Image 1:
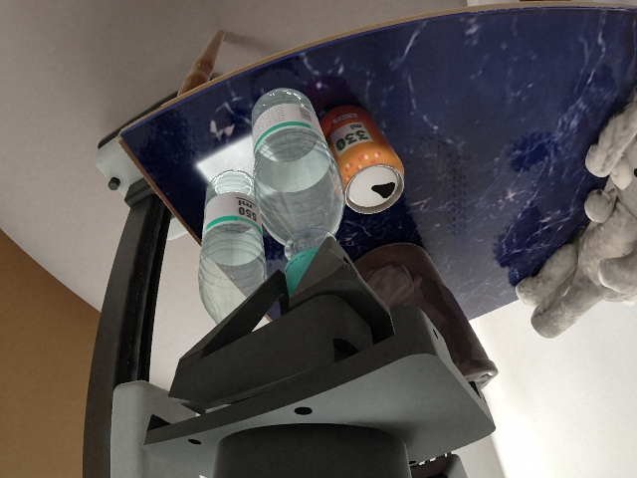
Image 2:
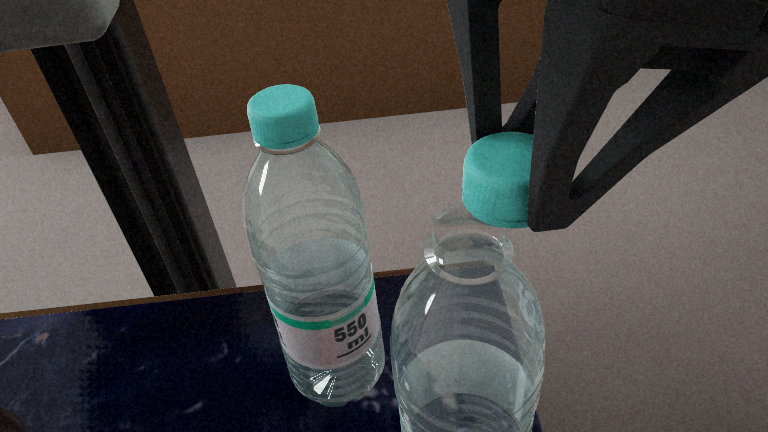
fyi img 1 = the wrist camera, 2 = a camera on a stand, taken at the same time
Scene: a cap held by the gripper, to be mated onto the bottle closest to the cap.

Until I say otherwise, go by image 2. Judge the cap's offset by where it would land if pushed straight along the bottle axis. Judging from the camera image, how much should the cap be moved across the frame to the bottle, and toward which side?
13.1 mm toward the left

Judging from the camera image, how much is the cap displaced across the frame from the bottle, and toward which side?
13.1 mm toward the right

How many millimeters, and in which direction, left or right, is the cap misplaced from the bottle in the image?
13.1 mm, right
